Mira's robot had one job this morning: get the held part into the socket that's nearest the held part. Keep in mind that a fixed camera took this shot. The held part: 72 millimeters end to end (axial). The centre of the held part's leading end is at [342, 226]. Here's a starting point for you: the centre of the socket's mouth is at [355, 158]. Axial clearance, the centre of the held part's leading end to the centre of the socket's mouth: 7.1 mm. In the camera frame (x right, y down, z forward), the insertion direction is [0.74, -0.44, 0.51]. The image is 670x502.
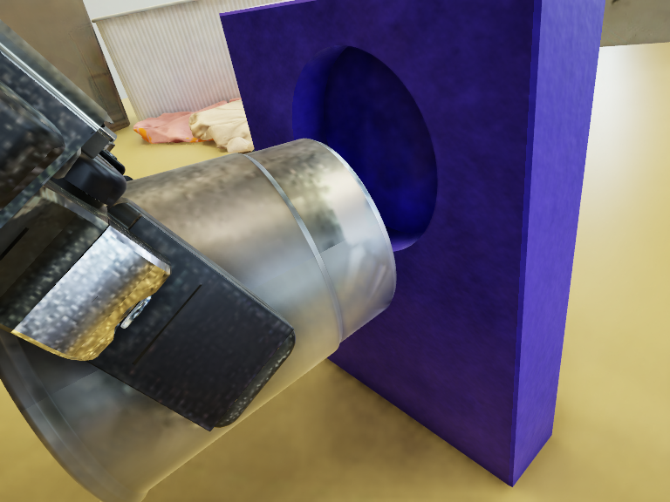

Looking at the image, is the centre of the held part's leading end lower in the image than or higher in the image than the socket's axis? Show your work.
Leading end at [342, 226], socket at [355, 158]
Gap along the axis ≈ 7.1 mm
Pushed straight in, it lands at [361, 215]
Its miss has a component of 53.4 px down in the image
Scale that way ≈ 3.8 px/mm
Offset = 53.4 / 3.8 = 14.1 mm
Final answer: Lower
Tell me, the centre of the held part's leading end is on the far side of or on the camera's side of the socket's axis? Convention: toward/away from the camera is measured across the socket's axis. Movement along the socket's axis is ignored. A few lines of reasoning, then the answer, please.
Leading end at [342, 226], socket at [355, 158]
Gap along the axis ≈ 7.1 mm
Pushed straight in, it lands at [361, 215]
Its miss has a component of 20.7 px away from the camera
Scale that way ≈ 2.31 px/mm
Offset = 20.7 / 2.31 = 9.0 mm
Final answer: Far side
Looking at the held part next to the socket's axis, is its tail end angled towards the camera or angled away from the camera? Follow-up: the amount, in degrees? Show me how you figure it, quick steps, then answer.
If it were straight, the held part would be seen about 57° from end-on
It's seen about 68° from end-on
Its tail end leans 68 - 57 = 11° away from the camera, so its leading end points towards the camera
Final answer: 11° away
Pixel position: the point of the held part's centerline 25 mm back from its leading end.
[259, 269]
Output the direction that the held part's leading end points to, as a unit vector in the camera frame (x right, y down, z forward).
[0.83, -0.45, 0.34]
